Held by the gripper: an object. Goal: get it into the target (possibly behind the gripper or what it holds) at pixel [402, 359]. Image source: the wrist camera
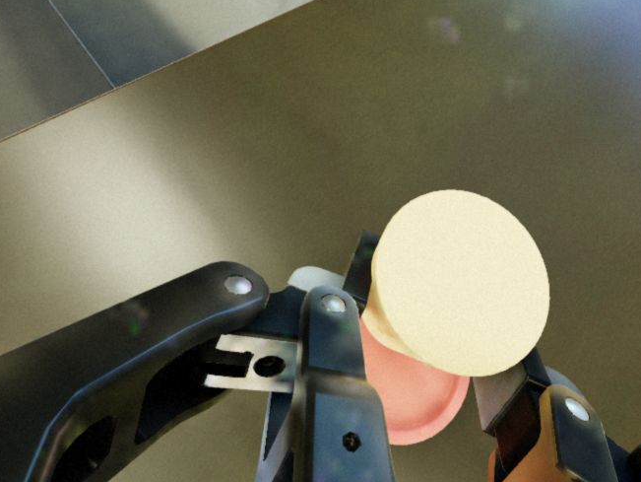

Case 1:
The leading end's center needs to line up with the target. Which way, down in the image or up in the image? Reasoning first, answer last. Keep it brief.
Leading end at [406, 299], target at [402, 359]
Gap along the axis ≈ 3.1 mm
Pushed straight in, it lands at [404, 299]
Its miss has a component of 59.4 px up in the image
Scale that way ≈ 2.81 px/mm
Offset = 59.4 / 2.81 = 21.1 mm
Answer: Down
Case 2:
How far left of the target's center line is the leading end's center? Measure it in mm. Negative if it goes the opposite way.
-1.7
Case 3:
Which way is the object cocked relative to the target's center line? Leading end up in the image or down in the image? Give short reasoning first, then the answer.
Leading end at [406, 299]
50 mm back along its center line: [462, 275]
If it were straight, that would be at [457, 284]
The difference has a component of 9.2 px up in the image
At about 4.04 px/mm, that's 9.2 / 4.04 = 2.3 mm
Its back end leans asin(2.3 / 50) = 3° that way, so its leading end points down in the image
Answer: Down
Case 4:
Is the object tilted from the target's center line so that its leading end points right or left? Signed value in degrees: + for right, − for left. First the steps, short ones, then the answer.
Leading end at [406, 299]
50 mm back along its center line: [462, 275]
If it were straight, that would be at [457, 284]
The difference has a component of 5.7 px right
At about 3.75 px/mm, that's 5.7 / 3.75 = 1.5 mm
Its back end leans asin(1.5 / 50) = 2° that way, so its leading end points left
Answer: -2
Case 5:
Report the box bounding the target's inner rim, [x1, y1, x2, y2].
[340, 295, 461, 431]
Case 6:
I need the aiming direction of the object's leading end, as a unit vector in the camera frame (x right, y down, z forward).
[-0.19, 0.38, 0.91]
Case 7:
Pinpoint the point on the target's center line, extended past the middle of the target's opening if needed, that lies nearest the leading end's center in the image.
[404, 360]
